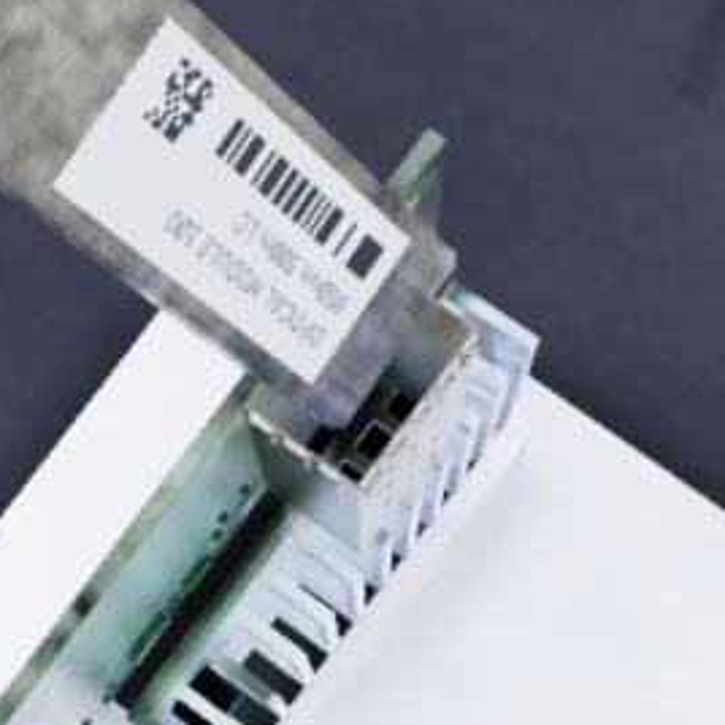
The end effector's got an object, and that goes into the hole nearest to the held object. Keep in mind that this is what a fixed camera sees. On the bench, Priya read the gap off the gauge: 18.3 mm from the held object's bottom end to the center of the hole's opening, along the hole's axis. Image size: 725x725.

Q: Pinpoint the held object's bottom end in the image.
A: x=354, y=319
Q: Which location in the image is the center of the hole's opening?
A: x=359, y=367
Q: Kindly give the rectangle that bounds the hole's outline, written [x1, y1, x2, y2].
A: [245, 252, 474, 485]
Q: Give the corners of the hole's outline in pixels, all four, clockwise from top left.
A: x=361, y=252, x=474, y=329, x=357, y=485, x=245, y=405
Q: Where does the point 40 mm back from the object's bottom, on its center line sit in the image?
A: x=38, y=56
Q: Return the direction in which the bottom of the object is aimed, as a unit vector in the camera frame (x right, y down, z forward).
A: [0.59, 0.36, 0.72]
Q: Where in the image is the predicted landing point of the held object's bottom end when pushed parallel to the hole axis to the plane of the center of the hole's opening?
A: x=355, y=367
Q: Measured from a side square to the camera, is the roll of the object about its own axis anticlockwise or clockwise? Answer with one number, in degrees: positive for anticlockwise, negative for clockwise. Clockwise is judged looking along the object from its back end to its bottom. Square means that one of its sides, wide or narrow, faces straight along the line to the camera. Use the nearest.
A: 8
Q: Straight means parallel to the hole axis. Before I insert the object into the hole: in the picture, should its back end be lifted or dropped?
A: Dropped
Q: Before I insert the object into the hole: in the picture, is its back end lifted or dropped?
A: Lifted
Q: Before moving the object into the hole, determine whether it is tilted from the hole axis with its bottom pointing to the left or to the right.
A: Right
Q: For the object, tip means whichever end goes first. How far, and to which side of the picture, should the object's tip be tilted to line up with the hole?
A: 23° to the left
